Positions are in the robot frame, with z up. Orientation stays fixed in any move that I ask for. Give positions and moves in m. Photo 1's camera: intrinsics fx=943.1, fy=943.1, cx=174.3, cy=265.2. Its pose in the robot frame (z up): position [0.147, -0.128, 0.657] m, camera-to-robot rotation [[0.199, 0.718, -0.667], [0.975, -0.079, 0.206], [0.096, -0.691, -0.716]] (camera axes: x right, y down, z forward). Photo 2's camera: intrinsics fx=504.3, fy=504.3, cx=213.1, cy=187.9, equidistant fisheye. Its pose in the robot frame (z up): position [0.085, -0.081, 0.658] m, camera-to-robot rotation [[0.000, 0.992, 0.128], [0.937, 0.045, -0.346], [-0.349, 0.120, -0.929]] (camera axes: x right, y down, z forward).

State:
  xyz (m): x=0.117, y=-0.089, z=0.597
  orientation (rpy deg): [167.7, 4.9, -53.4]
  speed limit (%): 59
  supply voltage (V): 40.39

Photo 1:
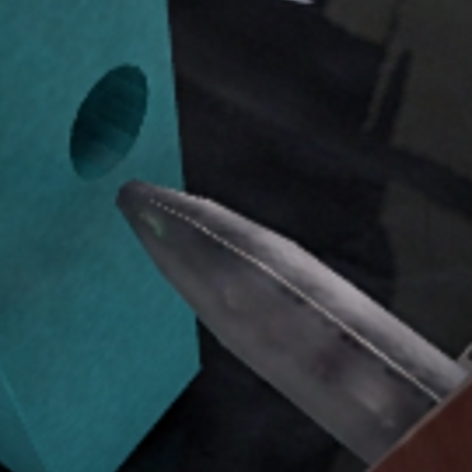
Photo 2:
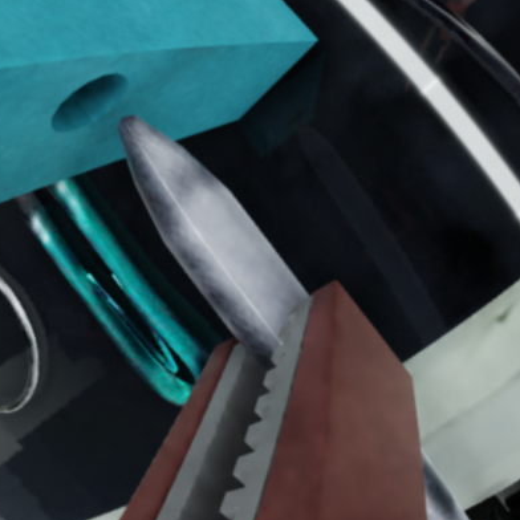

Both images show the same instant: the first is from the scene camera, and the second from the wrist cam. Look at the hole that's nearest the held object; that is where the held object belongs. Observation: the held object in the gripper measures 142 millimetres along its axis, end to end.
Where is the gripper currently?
x=0.117, y=-0.089, z=0.597
